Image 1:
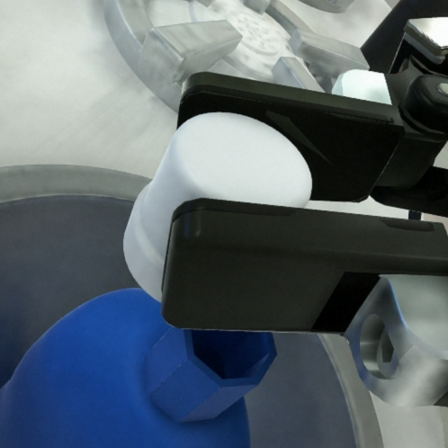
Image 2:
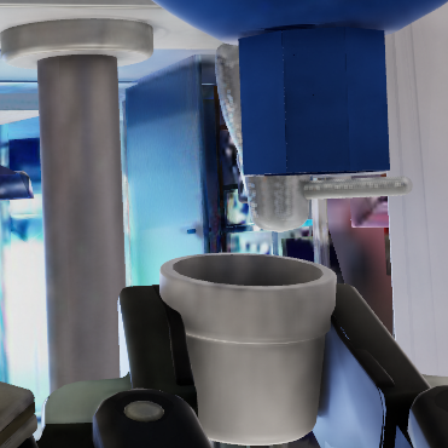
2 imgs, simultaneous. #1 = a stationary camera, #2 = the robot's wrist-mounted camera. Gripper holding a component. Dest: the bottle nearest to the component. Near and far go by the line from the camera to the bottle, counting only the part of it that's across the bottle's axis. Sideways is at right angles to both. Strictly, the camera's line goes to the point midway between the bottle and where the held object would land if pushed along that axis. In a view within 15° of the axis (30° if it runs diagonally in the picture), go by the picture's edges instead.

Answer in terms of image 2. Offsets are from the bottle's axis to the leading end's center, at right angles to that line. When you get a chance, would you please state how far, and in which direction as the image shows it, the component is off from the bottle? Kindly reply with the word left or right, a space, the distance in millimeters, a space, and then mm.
left 10 mm
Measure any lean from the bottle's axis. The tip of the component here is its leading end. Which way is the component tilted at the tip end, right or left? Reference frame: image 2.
Right
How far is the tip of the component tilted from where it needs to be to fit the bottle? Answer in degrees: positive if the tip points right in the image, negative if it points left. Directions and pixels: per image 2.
+5°
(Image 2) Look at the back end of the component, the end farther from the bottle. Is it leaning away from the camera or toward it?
Away
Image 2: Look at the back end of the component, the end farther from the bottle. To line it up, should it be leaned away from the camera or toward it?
Toward it
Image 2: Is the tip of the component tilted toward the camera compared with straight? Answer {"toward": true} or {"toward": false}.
{"toward": true}
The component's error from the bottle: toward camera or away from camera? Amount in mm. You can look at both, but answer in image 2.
Away from camera, 11 mm.
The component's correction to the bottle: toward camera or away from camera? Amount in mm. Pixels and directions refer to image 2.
Toward camera, 11 mm.
